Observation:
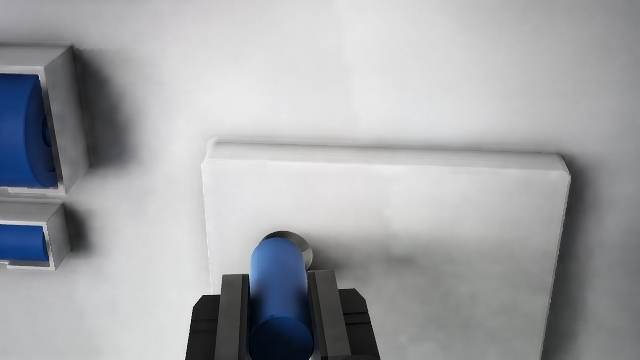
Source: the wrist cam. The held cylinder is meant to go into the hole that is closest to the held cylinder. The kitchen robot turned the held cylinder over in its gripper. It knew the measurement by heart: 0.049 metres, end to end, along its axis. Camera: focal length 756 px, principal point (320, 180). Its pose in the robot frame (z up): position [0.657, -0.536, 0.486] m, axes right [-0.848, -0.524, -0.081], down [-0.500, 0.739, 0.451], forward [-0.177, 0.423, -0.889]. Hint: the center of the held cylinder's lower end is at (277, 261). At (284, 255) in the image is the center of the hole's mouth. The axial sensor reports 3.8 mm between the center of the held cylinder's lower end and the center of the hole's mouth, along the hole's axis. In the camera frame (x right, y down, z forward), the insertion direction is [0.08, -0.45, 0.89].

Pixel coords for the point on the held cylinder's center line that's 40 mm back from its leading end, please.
(280, 326)

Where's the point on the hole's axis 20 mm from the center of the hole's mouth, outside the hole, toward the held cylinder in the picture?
(275, 293)

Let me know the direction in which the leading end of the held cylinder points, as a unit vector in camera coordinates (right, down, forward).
[-0.07, -0.30, 0.95]

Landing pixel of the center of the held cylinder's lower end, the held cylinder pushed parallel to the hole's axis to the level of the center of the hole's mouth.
(278, 254)

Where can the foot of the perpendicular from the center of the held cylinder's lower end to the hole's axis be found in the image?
(283, 261)

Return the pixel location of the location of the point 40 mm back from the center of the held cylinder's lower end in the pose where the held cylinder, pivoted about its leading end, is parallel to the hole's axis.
(256, 348)

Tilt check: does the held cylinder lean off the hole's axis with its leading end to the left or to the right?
Left

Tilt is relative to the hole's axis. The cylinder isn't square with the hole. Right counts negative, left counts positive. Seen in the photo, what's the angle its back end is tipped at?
-7°

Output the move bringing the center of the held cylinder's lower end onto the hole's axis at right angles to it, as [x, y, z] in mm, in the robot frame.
[-1.5, -1.0, 0.0]

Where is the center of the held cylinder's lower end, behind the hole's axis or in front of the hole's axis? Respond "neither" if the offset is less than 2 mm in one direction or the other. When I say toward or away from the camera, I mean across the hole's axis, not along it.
neither

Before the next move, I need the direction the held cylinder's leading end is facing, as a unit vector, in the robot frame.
[0.04, 0.22, -0.97]

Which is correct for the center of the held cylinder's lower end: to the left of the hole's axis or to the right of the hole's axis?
Left

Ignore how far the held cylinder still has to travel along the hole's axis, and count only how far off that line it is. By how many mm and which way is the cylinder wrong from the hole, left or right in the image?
1.8 mm left

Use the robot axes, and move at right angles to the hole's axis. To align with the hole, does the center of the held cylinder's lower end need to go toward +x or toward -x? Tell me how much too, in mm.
-x, 1.5 mm

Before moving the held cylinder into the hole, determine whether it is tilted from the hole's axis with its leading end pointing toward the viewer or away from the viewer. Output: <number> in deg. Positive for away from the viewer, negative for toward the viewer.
11
